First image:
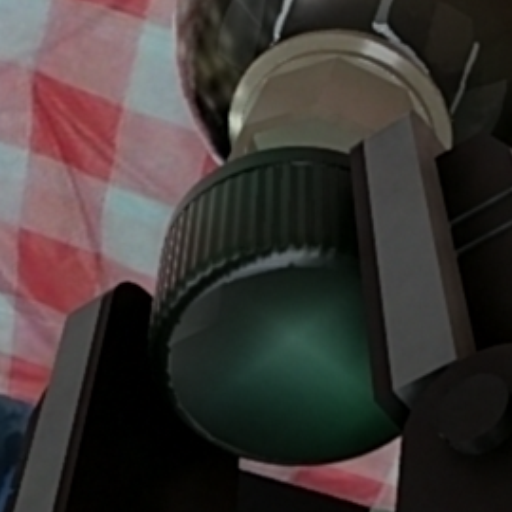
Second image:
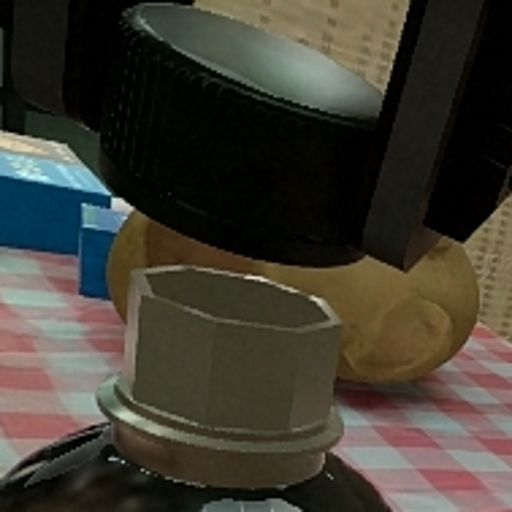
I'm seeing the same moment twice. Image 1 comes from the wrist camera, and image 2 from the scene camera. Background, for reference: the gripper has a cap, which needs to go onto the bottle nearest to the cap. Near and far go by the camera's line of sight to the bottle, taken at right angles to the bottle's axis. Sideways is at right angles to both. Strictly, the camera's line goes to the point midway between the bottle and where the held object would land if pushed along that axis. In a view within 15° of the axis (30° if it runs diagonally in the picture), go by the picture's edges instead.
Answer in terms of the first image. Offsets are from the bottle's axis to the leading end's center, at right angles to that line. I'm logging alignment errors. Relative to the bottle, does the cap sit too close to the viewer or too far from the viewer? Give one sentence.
It sits too far from the viewer.

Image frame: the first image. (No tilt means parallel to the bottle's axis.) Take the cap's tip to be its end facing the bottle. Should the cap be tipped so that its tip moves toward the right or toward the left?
Its tip should move toward the right.

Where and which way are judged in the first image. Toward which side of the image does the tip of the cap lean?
Left

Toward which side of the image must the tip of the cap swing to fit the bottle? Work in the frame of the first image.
Right

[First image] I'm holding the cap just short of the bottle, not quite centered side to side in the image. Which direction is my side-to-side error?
Rightward.

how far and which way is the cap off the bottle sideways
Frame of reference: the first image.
0.6 mm right

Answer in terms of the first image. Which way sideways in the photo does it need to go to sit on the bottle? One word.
left
